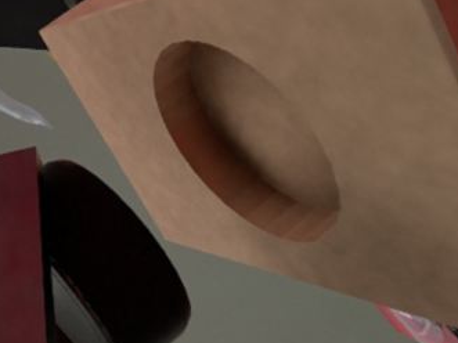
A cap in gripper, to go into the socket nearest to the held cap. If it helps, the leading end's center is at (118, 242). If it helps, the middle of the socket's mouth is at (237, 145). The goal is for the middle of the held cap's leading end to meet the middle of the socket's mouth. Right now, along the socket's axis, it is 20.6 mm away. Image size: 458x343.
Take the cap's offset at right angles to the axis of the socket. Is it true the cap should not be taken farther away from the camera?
Yes
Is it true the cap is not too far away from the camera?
No
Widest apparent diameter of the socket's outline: 247 px
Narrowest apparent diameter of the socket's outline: 118 px
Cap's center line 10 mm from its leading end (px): (71, 280)
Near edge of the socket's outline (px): (290, 101)
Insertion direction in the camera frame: [0.77, -0.58, 0.27]
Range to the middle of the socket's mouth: 11.3 cm
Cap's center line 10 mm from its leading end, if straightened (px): (71, 280)
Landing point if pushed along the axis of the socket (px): (209, 168)
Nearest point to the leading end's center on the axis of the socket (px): (137, 226)
